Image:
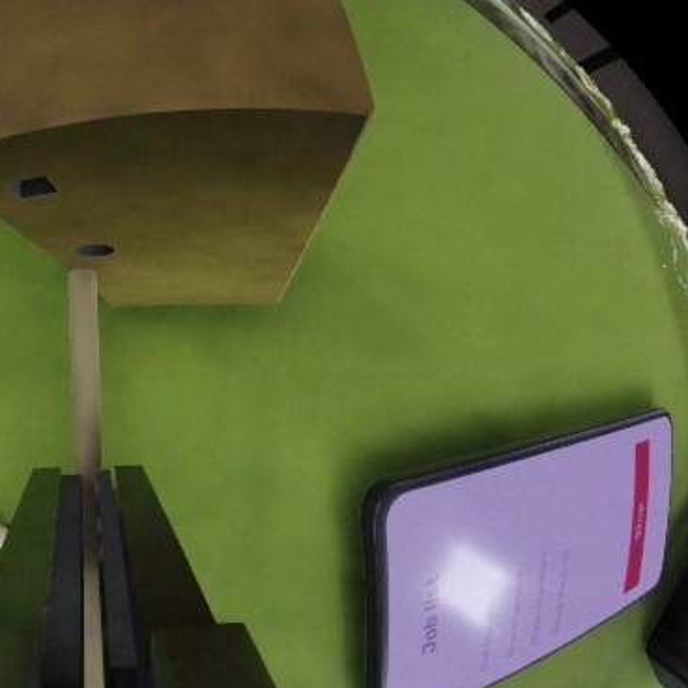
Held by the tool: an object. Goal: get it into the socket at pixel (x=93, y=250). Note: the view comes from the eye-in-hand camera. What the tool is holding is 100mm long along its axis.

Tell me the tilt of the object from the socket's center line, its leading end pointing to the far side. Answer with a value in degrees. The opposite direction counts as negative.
+1
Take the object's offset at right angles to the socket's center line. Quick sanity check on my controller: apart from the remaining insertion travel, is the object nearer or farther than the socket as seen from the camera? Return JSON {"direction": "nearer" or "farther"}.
{"direction": "farther"}
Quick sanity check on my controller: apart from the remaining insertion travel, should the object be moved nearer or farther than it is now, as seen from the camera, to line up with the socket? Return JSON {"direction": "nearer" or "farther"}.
{"direction": "nearer"}
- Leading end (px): (81, 270)
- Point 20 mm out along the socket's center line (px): (99, 395)
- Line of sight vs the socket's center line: 72°
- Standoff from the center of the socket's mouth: 0.2 mm
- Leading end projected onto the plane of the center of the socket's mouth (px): (81, 269)
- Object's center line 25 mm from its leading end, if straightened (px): (87, 431)
